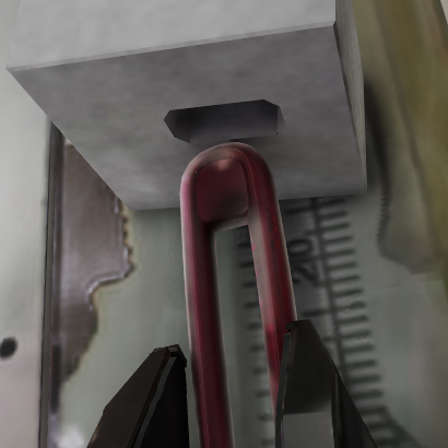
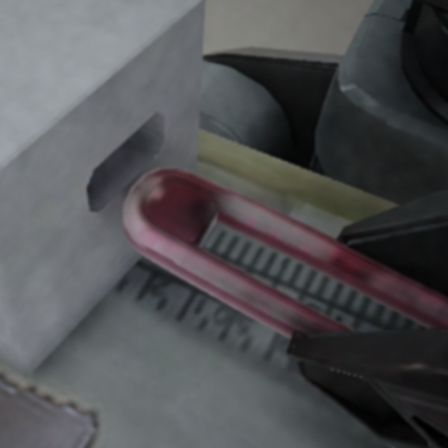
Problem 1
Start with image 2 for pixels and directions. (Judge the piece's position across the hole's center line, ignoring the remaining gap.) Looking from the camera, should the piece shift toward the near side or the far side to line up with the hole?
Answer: Near side
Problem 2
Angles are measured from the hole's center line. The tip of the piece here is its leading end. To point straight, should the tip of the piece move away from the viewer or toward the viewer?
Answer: away
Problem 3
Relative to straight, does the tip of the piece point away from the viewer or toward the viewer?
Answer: toward
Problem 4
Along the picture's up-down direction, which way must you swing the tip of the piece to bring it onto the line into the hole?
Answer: Upward
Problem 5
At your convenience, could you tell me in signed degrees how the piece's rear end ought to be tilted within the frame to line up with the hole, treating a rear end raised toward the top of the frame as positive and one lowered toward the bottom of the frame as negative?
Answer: -3°
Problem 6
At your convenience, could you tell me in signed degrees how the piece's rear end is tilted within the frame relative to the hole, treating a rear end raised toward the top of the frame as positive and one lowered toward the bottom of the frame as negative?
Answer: +3°
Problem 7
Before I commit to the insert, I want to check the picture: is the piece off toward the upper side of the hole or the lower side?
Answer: It's off toward the lower side in the picture.
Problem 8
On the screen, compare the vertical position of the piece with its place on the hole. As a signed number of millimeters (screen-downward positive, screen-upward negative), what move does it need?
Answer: -4.8 mm
